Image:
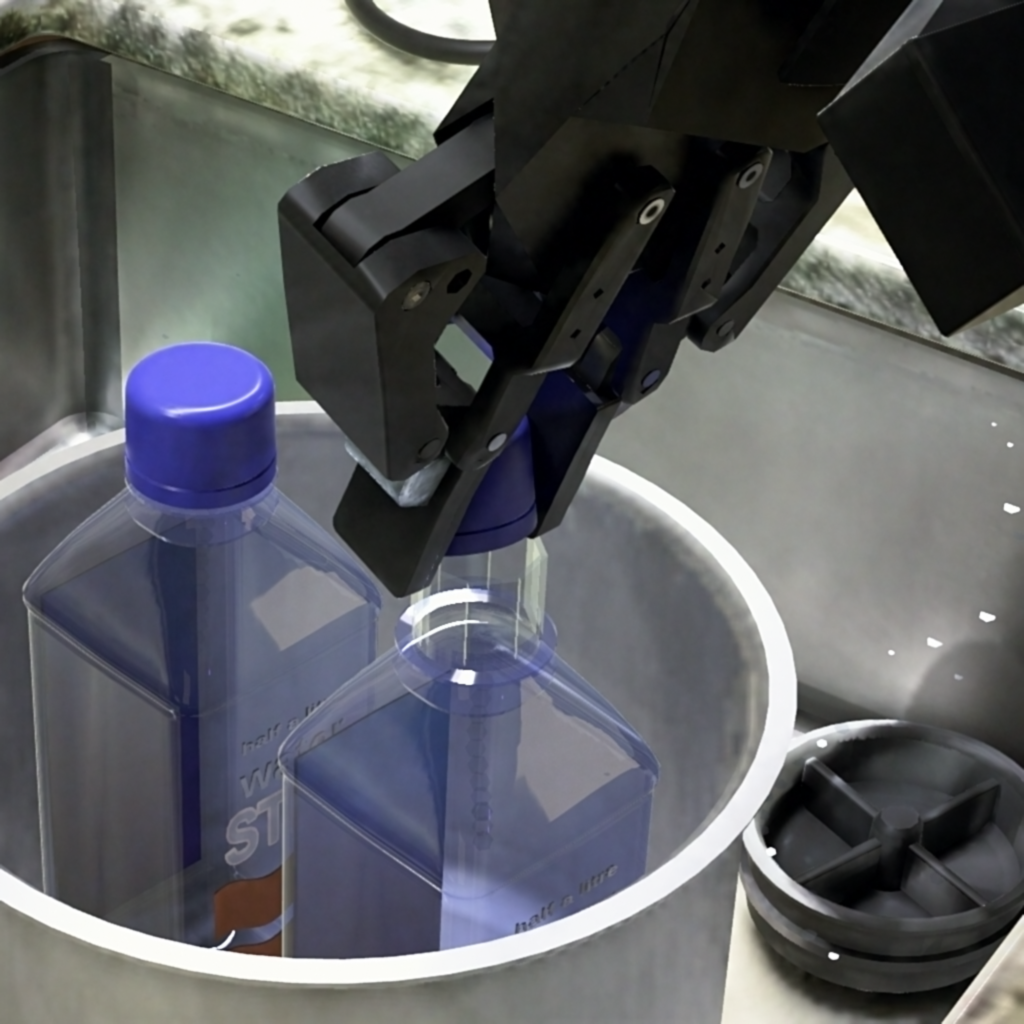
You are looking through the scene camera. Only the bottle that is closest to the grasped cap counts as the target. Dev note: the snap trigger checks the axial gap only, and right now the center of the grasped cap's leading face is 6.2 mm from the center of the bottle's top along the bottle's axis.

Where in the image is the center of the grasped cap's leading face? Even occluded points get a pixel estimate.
(454,525)
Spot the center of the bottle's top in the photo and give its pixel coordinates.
(480,546)
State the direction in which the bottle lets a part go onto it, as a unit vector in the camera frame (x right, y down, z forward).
[-0.04, 0.82, 0.58]
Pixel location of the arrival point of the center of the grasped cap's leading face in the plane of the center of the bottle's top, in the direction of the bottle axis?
(453,551)
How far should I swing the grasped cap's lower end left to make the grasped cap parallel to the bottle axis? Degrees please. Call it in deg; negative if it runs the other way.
6
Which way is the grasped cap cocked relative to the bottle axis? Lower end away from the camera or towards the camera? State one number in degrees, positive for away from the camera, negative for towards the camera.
-14
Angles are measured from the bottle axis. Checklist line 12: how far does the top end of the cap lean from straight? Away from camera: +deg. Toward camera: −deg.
14°
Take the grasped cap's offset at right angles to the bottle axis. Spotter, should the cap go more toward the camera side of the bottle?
No
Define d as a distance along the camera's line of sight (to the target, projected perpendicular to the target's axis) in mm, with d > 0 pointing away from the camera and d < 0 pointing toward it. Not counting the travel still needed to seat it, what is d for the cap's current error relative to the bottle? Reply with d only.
-2.0
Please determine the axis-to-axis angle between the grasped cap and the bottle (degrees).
15
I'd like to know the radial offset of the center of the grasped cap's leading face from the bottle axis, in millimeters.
5.5
